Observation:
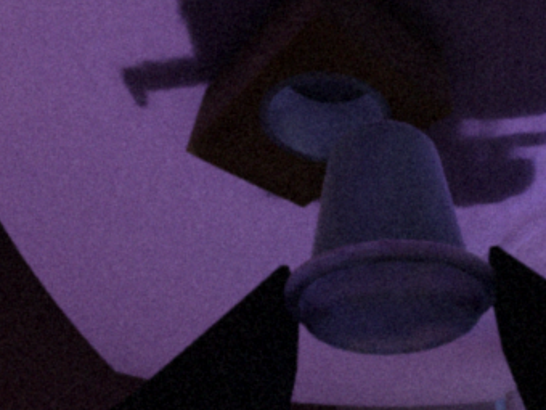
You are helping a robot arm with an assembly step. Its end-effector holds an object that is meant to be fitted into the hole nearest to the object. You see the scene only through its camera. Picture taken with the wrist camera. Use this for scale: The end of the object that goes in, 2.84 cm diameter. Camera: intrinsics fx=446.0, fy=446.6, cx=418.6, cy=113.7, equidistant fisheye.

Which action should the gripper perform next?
Tilt the object's back end 7° away from the viewer, pivoting on its leading end. Move the object 1.46 cm to the left and 0.80 cm away from the viewer. Then slide it straight in.
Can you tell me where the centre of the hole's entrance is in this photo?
(325, 121)
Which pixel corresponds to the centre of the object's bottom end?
(383, 157)
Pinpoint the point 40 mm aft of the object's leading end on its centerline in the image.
(393, 321)
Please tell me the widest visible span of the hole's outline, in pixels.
116 px
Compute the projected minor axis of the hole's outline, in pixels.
78 px
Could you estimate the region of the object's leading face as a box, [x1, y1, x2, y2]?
[329, 116, 436, 191]
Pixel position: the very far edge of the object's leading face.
(380, 191)
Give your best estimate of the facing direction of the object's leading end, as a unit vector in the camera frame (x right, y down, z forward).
[-0.09, -0.65, 0.76]
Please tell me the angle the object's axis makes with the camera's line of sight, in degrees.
46°
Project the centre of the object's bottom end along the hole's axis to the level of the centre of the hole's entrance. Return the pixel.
(381, 102)
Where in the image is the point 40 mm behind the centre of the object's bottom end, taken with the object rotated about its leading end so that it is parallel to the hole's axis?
(390, 329)
